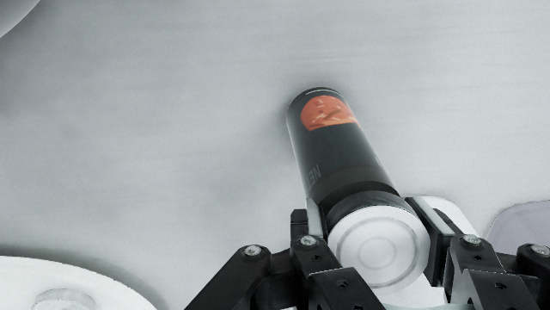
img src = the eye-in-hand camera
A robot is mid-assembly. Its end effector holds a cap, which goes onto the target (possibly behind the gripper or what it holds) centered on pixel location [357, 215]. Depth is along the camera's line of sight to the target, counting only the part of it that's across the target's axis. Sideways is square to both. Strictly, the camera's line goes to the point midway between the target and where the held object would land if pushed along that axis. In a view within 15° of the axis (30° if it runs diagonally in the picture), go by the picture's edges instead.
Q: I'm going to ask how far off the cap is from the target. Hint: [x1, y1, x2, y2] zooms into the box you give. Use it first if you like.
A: [250, 110, 430, 290]
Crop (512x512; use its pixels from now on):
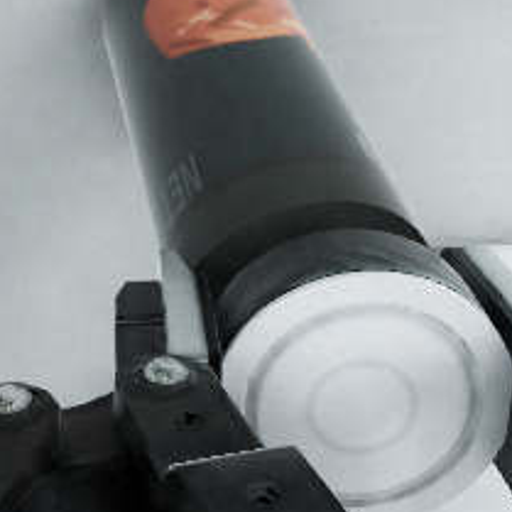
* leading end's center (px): [340, 354]
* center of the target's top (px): [305, 300]
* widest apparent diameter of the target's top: 263 px
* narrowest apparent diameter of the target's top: 173 px
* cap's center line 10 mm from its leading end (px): [357, 395]
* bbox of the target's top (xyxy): [177, 200, 433, 386]
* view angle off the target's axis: 50°
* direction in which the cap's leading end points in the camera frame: [0.02, -0.34, 0.94]
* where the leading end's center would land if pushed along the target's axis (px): [315, 294]
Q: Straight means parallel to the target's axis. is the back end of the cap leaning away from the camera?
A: no
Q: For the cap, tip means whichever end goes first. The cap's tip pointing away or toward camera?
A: away
